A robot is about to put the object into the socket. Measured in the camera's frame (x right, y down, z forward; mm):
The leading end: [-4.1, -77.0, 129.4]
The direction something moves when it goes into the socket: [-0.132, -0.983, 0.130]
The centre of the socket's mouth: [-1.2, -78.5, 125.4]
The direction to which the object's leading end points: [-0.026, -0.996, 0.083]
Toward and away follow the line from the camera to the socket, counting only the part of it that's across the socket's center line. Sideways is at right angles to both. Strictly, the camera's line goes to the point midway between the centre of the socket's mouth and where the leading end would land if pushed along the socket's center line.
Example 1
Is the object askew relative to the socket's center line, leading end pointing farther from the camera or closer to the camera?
closer
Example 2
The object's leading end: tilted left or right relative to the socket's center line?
right
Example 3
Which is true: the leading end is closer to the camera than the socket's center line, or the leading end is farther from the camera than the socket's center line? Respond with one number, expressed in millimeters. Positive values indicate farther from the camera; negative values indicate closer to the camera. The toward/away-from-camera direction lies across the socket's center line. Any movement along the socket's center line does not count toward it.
3.9
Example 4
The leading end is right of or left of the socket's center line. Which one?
left
